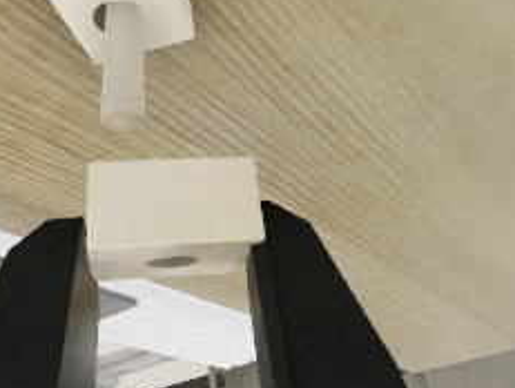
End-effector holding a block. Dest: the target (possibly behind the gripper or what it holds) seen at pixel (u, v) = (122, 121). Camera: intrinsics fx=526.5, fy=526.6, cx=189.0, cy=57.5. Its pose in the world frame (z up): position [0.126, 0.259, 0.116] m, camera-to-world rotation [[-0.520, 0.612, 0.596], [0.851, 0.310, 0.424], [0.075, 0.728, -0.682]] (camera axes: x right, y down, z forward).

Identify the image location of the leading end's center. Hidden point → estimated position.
(166, 184)
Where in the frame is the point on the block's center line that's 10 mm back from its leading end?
(169, 235)
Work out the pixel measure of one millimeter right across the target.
4.8
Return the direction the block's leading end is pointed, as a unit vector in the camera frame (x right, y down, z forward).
[-0.08, -0.85, 0.53]
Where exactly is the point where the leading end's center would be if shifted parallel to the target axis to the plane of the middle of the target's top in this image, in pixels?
(163, 129)
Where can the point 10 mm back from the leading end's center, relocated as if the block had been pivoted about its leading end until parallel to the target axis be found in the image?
(169, 231)
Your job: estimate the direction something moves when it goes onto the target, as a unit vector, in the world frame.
[0.00, 0.00, -1.00]
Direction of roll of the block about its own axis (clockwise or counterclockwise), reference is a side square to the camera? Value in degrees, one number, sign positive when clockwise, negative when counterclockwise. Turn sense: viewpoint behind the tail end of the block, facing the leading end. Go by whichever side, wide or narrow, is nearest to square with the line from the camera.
5
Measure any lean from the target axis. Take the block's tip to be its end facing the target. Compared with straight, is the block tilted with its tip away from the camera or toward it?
It's tilted with its tip toward the camera.
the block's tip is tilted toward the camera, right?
yes
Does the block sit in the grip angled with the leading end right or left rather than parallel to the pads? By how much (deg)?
0 degrees
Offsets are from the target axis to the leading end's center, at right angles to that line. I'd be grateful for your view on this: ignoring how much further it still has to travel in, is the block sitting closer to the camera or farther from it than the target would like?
farther
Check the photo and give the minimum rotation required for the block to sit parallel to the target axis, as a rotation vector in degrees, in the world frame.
[6, -9, 0]
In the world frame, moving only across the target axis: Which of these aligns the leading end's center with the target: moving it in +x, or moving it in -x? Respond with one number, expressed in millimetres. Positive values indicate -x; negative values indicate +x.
-1.2
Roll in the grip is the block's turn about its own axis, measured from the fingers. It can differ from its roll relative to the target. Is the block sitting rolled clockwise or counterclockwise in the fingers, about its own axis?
Clockwise
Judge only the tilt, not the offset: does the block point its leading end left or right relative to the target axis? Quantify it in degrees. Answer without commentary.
Left, 1 degree
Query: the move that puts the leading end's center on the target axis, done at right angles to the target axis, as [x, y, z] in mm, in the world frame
[1.2, -9.3, 0.0]
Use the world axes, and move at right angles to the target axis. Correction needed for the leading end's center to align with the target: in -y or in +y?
-y
